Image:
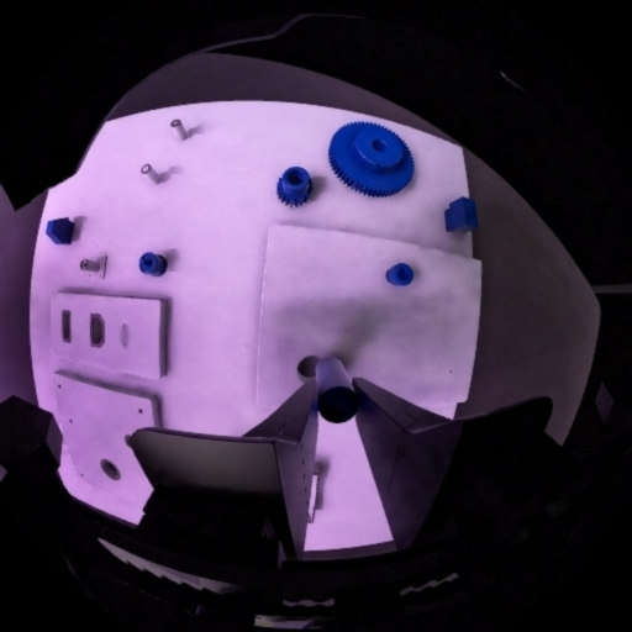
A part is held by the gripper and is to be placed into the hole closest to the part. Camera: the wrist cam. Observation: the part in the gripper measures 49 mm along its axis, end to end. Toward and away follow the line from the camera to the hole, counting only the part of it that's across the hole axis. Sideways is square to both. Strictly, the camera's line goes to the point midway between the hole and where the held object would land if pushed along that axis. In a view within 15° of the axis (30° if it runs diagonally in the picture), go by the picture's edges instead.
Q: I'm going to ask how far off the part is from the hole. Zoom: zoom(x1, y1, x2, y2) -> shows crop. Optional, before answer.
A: zoom(260, 310, 390, 440)
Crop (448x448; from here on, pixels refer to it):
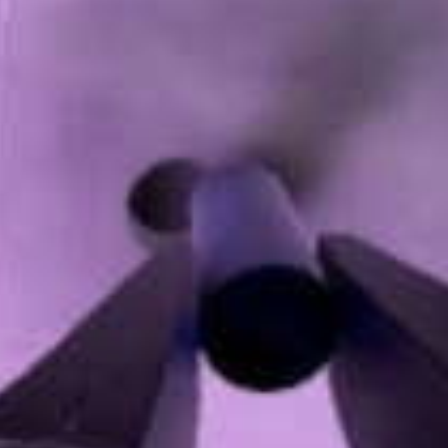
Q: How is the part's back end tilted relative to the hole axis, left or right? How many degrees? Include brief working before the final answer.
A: Leading end at (239, 208)
30 mm back along its center line: (254, 270)
If it were straight, that would be at (280, 266)
The difference has a component of 24.7 px left
At about 7.68 px/mm, that's 24.7 / 7.68 = 3.2 mm
Its back end leans asin(3.2 / 30) = 6° that way, so its leading end points right
Answer: left, 6°
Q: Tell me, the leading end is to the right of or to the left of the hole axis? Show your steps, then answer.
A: Leading end at (239, 208), hole at (178, 208)
Gap along the axis ≈ 2.4 mm
Pushed straight in, it lands at (236, 204)
Its miss has a component of 52.6 px right
Scale that way ≈ 6.05 px/mm
Offset = 52.6 / 6.05 = 8.7 mm
Answer: right
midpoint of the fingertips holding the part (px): (246, 277)
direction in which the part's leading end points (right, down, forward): [-0.01, -0.06, 1.00]
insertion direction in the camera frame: [-0.13, -0.04, 0.99]
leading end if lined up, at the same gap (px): (179, 212)
